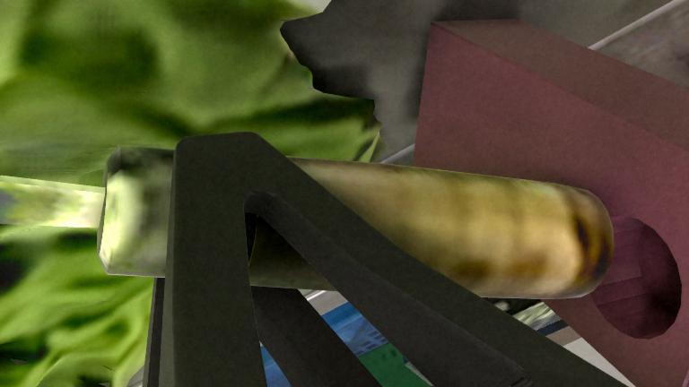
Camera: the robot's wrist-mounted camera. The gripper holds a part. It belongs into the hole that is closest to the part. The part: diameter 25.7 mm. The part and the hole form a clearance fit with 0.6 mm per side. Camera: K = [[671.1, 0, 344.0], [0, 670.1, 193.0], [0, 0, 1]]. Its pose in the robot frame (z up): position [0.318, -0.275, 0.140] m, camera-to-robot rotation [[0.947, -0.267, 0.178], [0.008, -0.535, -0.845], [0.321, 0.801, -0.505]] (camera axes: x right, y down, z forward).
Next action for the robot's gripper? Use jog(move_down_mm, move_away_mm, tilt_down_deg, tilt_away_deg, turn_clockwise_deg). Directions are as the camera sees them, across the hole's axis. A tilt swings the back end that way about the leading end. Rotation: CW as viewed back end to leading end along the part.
jog(9.7, -6.9, 12, 4, 0)

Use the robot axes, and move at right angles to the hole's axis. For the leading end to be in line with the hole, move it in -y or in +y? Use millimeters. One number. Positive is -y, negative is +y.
-3

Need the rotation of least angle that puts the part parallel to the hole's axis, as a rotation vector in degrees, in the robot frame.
[2, 9, 8]

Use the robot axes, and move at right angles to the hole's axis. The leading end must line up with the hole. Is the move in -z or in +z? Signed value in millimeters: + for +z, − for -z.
+12

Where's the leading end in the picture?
[578, 242]

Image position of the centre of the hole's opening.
[628, 277]

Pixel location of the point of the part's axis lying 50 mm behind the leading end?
[382, 228]

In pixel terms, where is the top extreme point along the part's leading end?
[573, 192]

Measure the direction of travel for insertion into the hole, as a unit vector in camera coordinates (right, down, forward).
[0.92, -0.13, 0.38]

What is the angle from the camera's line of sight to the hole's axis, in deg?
46°

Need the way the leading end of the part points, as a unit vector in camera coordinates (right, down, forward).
[0.92, 0.09, 0.39]

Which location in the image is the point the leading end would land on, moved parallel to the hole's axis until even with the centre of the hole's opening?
[595, 239]

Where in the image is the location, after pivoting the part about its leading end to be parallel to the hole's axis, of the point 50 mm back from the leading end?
[382, 281]

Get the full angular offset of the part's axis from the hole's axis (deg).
12°
